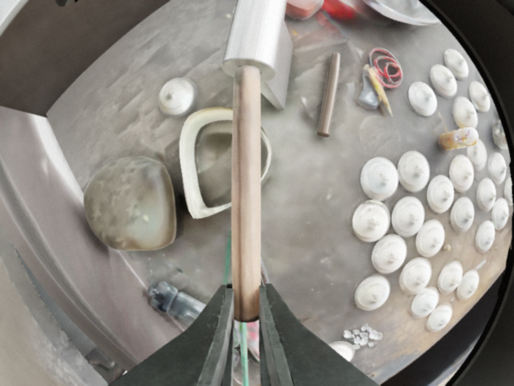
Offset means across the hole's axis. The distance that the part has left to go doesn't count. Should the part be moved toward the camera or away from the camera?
away from the camera
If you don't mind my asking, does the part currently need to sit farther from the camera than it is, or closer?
farther
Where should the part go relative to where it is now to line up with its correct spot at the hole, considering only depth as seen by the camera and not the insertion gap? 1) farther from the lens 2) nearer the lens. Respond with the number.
1
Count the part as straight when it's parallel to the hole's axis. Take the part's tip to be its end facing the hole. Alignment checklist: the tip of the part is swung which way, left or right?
left
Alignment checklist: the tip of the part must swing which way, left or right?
right
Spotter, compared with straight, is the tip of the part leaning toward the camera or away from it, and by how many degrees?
Away from the camera, 7°
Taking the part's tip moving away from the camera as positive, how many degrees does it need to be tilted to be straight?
-7°
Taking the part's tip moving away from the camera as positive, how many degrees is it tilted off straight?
7°
